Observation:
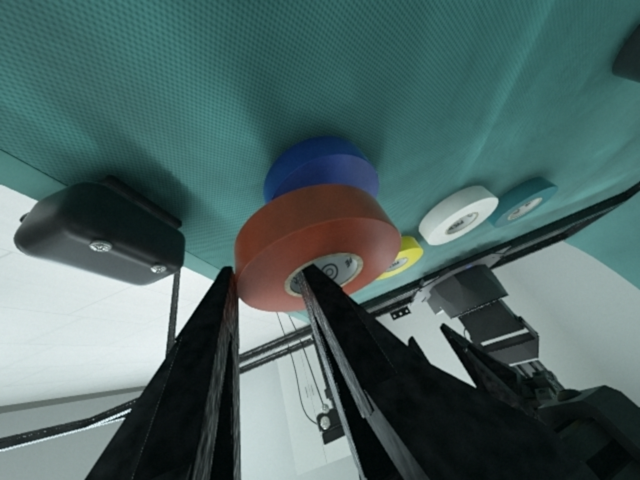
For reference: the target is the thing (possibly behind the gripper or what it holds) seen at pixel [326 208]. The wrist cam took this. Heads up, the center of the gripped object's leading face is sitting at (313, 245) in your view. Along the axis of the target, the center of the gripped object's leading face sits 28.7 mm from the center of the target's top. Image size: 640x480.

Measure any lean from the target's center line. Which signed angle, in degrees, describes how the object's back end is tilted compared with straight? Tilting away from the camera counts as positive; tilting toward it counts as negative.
-3°
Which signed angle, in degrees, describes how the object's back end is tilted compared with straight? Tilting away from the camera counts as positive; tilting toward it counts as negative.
-3°
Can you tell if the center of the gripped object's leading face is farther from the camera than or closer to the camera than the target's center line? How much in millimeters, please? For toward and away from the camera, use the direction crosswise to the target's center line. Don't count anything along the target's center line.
10.8 mm closer
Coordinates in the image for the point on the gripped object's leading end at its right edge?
(382, 216)
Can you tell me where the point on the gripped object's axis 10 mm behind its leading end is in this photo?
(319, 261)
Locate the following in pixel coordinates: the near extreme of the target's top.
(310, 160)
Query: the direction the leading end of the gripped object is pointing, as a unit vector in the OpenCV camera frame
[-0.29, -0.76, 0.58]
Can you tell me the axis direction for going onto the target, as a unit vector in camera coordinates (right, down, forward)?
[-0.32, -0.78, 0.54]
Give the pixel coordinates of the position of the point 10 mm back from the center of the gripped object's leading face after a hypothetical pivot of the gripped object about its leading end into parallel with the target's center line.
(319, 261)
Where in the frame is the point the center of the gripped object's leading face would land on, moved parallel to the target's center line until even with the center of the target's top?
(299, 207)
